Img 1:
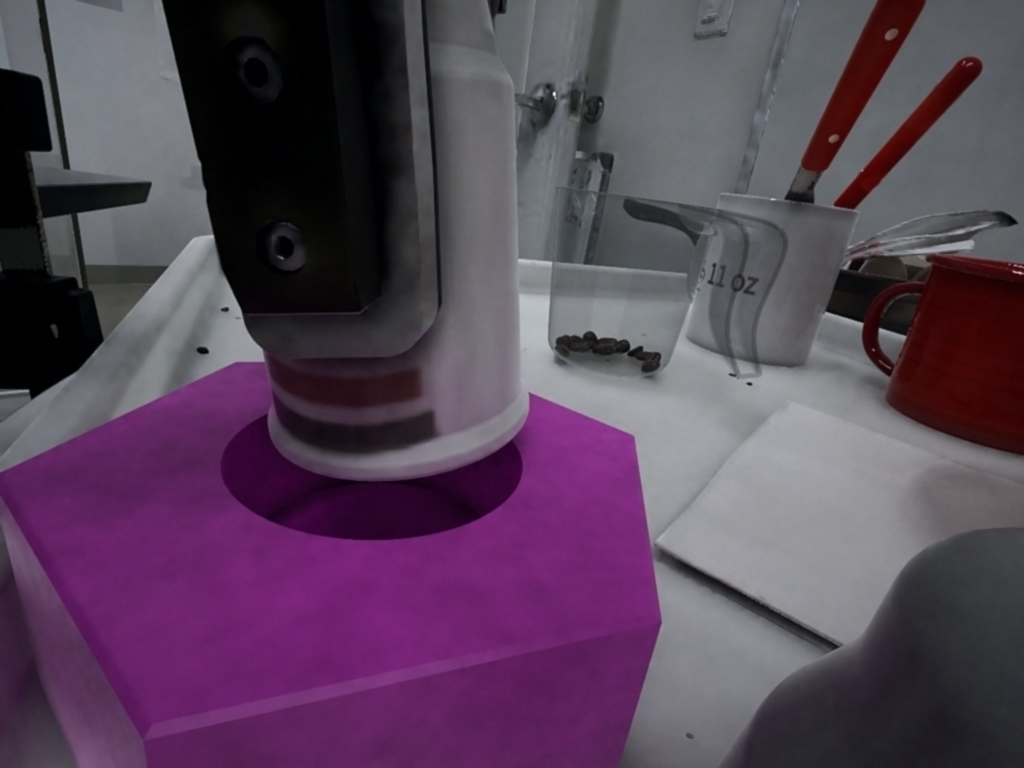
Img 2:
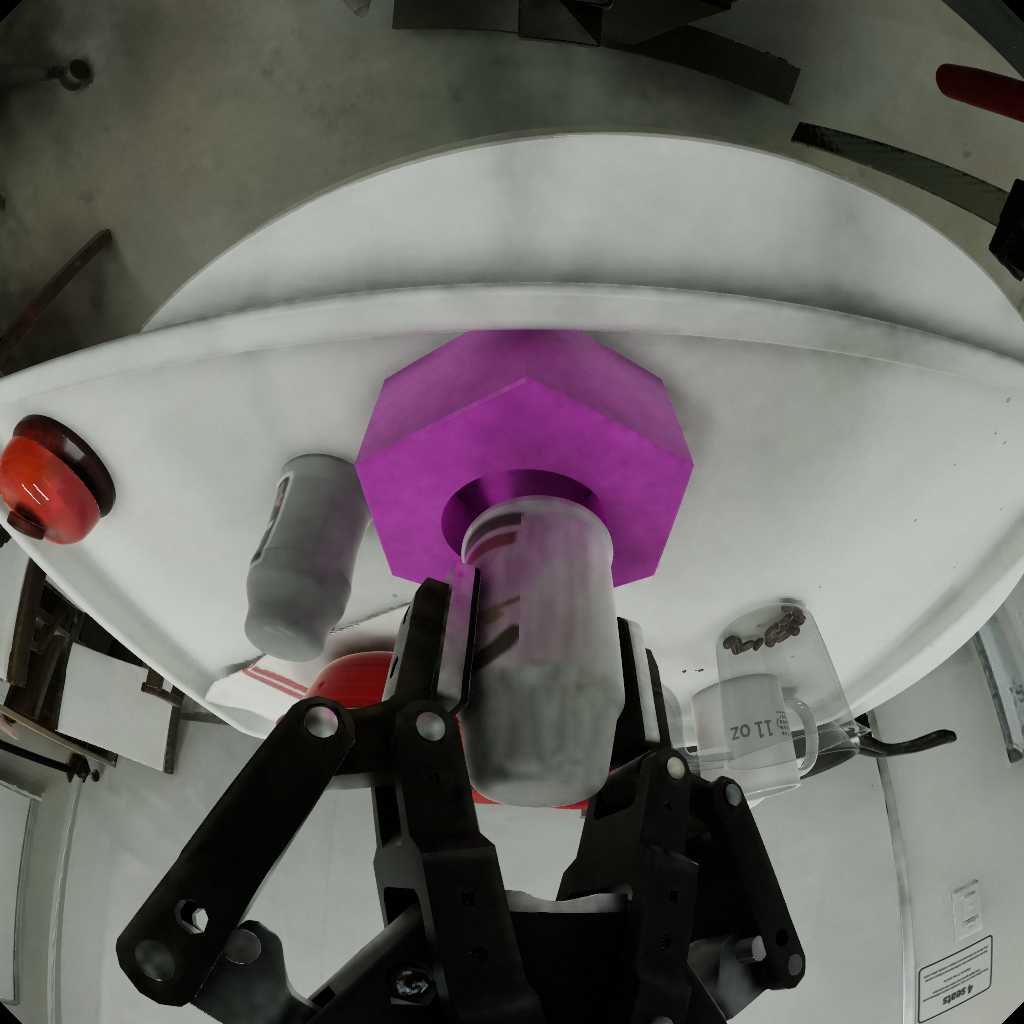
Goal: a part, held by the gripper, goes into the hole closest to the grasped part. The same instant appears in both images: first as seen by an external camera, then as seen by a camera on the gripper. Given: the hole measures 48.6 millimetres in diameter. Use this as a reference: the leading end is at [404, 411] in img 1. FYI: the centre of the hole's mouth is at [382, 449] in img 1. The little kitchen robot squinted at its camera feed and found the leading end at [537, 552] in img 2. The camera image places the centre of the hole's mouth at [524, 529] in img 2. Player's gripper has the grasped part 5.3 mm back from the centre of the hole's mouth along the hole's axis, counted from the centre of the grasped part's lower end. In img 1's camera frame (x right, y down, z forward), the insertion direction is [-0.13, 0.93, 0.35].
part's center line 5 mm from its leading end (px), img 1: [402, 385]
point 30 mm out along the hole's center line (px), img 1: [390, 274]
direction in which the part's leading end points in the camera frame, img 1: [0.01, 0.91, 0.42]
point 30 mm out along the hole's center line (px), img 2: [524, 620]
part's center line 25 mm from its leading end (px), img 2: [537, 620]
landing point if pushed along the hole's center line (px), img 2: [536, 538]
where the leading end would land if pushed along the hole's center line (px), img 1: [403, 437]

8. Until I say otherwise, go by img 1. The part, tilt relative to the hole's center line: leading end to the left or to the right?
right

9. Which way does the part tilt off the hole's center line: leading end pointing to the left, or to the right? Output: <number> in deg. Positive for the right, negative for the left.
8.5

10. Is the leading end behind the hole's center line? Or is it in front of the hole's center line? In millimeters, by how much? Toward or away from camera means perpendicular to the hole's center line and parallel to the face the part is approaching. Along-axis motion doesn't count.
5 mm behind

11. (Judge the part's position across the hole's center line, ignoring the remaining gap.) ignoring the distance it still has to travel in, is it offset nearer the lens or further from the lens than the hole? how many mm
further from the lens, 5 mm

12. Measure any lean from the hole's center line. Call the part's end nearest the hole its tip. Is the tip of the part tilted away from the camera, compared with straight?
Yes

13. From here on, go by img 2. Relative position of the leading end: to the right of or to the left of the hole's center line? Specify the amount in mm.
4 mm right

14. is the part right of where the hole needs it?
yes

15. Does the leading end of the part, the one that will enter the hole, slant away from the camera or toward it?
away
